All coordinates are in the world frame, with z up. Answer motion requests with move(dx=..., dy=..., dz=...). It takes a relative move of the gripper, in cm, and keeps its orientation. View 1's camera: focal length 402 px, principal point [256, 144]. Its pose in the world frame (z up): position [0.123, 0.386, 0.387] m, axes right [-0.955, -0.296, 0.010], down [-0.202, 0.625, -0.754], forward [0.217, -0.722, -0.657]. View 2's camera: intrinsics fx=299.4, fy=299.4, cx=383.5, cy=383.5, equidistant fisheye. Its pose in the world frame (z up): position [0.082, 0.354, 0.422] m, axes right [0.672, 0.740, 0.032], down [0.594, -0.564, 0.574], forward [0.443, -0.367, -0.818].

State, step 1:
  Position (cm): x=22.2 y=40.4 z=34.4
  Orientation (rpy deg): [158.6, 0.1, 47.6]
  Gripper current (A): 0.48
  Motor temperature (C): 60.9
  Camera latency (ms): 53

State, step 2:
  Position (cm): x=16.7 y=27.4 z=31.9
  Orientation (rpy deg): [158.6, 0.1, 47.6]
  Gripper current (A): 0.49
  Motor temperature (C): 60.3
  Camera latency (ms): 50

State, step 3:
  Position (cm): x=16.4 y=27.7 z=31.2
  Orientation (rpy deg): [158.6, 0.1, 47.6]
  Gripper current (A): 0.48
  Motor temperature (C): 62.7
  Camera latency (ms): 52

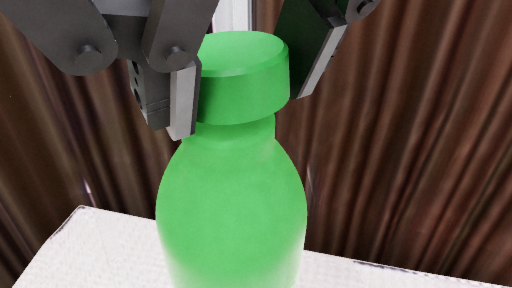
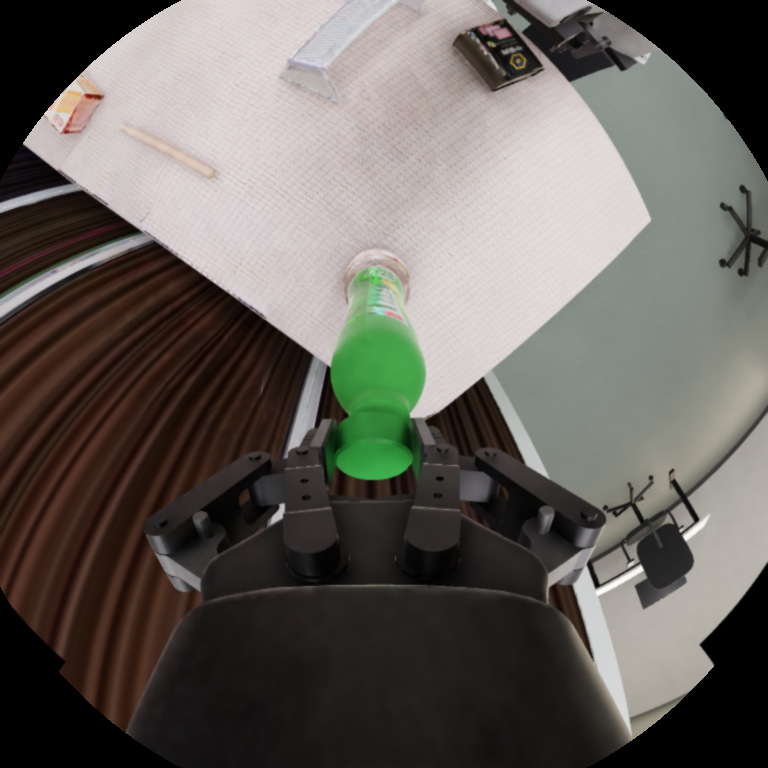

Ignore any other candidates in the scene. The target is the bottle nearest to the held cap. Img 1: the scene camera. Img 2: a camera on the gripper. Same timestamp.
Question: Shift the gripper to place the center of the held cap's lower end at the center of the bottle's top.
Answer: move(dx=0.1, dy=0.5, dz=-0.4)
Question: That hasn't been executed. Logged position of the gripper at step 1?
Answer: x=22.2 y=40.4 z=34.4
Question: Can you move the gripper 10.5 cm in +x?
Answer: move(dx=10.5, dy=0.0, dz=0.0)
